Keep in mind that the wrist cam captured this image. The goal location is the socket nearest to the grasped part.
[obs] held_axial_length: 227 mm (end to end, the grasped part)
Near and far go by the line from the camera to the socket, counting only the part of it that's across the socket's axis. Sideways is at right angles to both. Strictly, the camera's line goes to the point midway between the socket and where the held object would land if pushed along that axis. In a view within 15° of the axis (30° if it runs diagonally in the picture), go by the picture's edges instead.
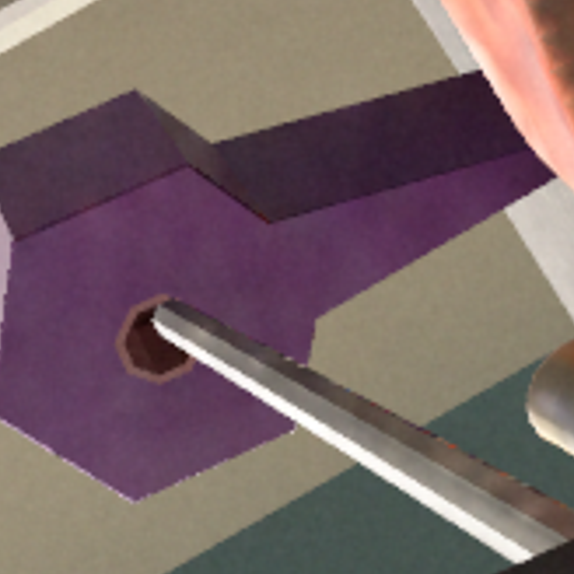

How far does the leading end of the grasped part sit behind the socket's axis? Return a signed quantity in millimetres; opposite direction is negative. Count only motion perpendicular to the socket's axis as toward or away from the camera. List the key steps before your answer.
Leading end at [171, 318], socket at [160, 339]
Gap along the axis ≈ 12.1 mm
Pushed straight in, it lands at [151, 282]
Its miss has a component of 54.3 px toward the viewer
Scale that way ≈ 7.23 px/mm
Offset = 54.3 / 7.23 = 7.5 mm
Final answer: -7.5
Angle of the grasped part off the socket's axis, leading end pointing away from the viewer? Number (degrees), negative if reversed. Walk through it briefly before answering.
Leading end at [171, 318]
50 mm back along its center line: [310, 383]
If it were straight, that would be at [276, 501]
The difference has a component of 78.3 px toward the viewer
At about 8.65 px/mm, that's 78.3 / 8.65 = 9.1 mm
Its back end leans asin(9.1 / 50) = 10° that way, so its leading end points away from the viewer
Final answer: 10
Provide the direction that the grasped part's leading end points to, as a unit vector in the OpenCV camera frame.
[-0.34, -0.16, 0.93]
